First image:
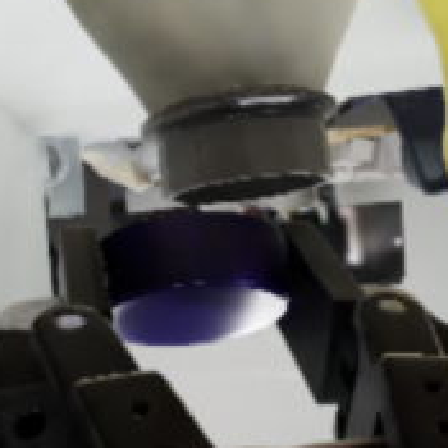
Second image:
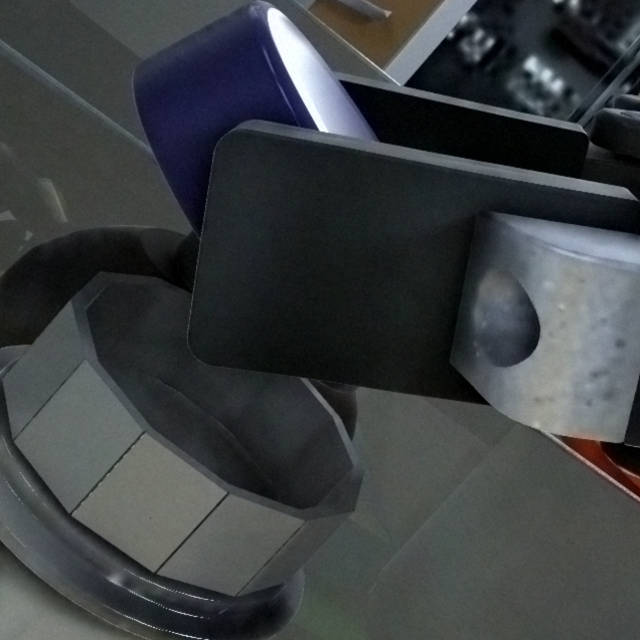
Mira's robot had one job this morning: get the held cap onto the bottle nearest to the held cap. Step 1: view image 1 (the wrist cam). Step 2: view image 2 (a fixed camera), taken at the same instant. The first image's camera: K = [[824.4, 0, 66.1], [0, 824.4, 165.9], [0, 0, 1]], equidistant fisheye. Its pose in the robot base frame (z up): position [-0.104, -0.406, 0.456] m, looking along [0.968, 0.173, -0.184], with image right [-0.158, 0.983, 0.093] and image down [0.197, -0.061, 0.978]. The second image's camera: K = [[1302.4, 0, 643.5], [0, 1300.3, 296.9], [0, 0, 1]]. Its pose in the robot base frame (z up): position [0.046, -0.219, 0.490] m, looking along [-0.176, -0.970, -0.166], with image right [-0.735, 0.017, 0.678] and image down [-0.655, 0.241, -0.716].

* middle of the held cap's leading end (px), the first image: (186, 253)
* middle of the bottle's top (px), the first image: (248, 190)
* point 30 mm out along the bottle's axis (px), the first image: (266, 341)
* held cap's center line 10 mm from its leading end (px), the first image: (191, 299)
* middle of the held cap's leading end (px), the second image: (252, 230)
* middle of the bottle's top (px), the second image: (228, 390)
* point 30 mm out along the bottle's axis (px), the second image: (424, 170)
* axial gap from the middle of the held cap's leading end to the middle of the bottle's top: 10.5 mm
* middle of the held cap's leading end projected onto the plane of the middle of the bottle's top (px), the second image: (190, 301)
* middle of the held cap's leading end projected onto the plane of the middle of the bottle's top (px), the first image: (181, 202)
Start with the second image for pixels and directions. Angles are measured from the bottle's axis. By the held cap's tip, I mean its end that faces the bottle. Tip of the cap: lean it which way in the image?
Right
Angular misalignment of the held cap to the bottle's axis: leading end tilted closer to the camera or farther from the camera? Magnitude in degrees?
6 degrees closer
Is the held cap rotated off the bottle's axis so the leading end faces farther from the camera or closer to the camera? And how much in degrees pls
6 degrees closer
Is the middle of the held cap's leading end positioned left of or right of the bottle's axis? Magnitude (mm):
8.8 mm left
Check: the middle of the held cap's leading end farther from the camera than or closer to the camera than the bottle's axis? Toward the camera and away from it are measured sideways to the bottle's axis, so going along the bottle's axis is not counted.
farther
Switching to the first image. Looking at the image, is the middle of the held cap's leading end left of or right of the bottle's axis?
left
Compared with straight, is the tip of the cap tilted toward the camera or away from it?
The tip is tilted 19° away from the camera.
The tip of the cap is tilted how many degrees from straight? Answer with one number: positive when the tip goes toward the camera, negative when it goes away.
-19°
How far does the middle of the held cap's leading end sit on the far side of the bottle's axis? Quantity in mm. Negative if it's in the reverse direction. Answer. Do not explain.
4.8
